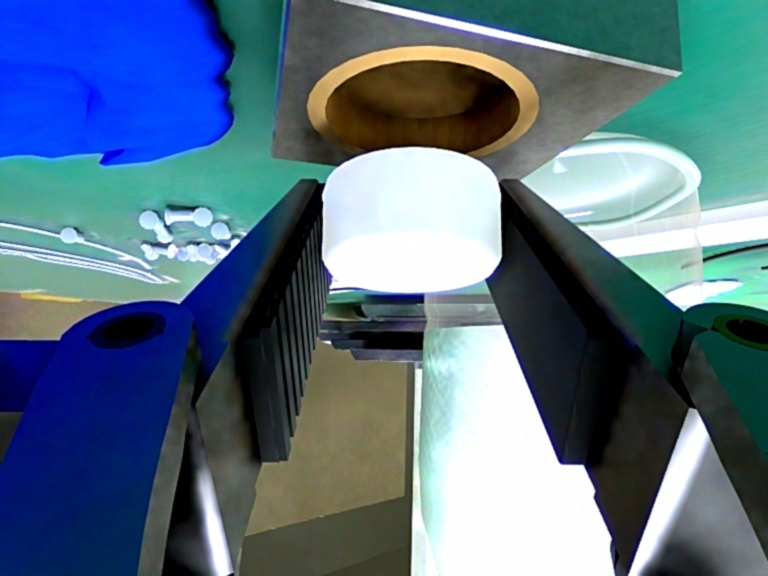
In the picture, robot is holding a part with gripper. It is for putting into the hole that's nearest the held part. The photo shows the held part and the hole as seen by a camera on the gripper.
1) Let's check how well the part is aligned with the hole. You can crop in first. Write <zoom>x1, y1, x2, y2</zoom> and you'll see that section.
<zoom>300, 0, 630, 330</zoom>
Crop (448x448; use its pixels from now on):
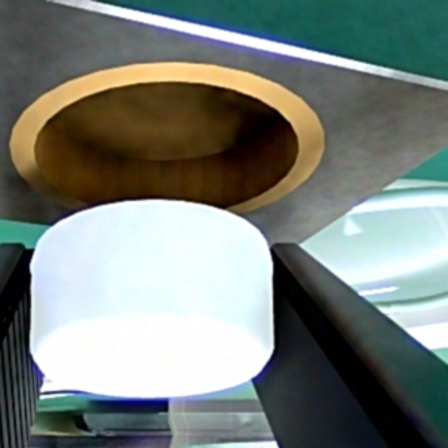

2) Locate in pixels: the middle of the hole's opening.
(164, 161)

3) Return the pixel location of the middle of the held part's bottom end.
(149, 262)

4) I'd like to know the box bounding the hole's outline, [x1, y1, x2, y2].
[33, 81, 298, 216]

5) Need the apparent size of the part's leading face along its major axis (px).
238 px

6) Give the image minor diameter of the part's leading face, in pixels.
108 px

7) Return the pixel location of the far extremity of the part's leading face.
(150, 307)

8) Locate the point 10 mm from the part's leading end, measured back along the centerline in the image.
(150, 323)

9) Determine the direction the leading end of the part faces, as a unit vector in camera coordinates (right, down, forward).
[0.01, -0.97, 0.26]

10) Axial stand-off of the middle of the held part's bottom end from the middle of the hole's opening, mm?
12 mm

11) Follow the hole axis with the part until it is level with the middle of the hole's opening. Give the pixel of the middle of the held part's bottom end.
(151, 189)

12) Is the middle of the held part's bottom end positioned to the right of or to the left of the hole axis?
Left

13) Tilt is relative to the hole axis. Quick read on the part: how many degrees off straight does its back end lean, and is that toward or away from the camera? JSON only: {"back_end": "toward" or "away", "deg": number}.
{"back_end": "toward", "deg": 6}

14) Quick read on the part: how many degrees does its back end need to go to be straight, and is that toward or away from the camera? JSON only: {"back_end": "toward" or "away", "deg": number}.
{"back_end": "away", "deg": 6}

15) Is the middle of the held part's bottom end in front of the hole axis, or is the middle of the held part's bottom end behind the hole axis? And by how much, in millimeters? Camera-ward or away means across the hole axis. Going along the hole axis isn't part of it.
Behind, 8 mm

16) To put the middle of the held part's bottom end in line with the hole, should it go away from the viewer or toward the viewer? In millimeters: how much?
Toward, 8 mm
